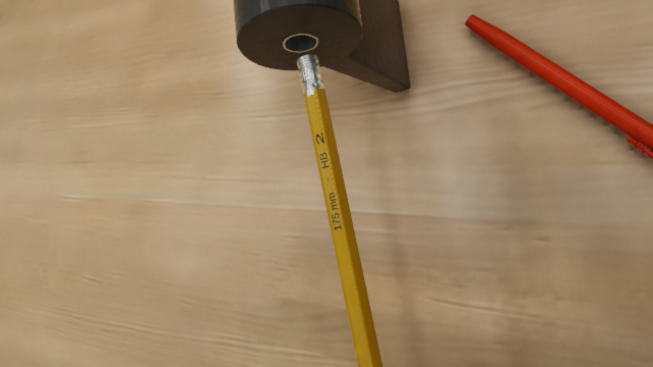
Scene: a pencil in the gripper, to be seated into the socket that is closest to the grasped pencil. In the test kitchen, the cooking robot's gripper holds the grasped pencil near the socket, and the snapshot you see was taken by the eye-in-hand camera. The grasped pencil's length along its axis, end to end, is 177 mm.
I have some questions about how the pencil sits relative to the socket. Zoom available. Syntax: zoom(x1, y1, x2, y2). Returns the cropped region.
zoom(260, 0, 430, 170)
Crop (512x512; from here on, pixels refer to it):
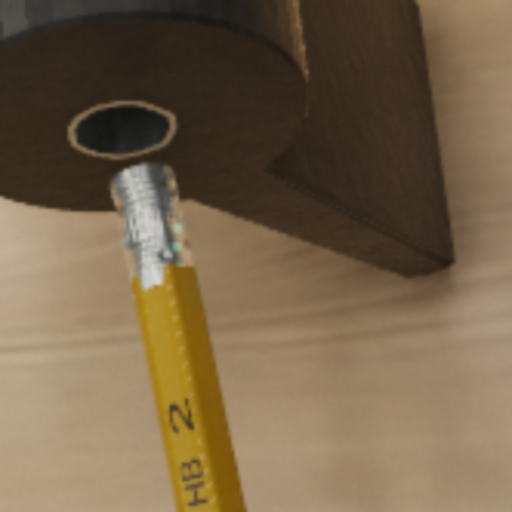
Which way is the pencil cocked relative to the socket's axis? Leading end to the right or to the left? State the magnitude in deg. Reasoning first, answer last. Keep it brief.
Leading end at (142, 180)
30 mm back along its center line: (193, 428)
If it were straight, that would be at (169, 432)
The difference has a component of 24.2 px to the right
At about 8.95 px/mm, that's 24.2 / 8.95 = 2.7 mm
Its back end leans asin(2.7 / 30) = 5° that way, so its leading end points to the left
Answer: left, 5 degrees
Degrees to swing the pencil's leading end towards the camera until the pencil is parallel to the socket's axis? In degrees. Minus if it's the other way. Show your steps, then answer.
Leading end at (142, 180)
30 mm back along its center line: (193, 428)
If it were straight, that would be at (169, 432)
The difference has a component of 0.5 px nearer to the camera
At about 2.08 px/mm, that's 0.5 / 2.08 = 0.2 mm
Its back end leans asin(0.2 / 30) = 0° that way
Answer: 0
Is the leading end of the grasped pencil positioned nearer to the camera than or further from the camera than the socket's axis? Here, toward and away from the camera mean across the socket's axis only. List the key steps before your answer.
Leading end at (142, 180), socket at (122, 131)
Gap along the axis ≈ 9.2 mm
Pushed straight in, it lands at (134, 105)
Its miss has a component of 24.2 px nearer to the camera
Scale that way ≈ 4.34 px/mm
Offset = 24.2 / 4.34 = 5.6 mm
Answer: nearer
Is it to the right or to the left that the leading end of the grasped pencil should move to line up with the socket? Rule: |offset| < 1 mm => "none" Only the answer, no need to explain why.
left
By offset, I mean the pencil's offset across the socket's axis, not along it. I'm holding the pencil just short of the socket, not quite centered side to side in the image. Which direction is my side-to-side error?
Rightward.
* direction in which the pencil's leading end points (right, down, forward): [-0.20, -0.97, 0.13]
